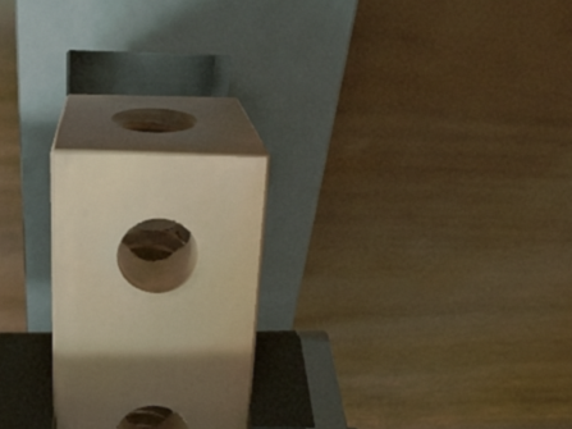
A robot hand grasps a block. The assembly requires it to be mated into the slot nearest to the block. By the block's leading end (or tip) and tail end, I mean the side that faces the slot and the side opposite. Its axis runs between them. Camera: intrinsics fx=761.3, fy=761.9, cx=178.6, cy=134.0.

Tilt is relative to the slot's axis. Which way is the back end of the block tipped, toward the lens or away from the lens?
Toward the lens
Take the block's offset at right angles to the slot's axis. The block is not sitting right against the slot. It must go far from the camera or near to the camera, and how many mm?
Near to the camera, by 2 mm.
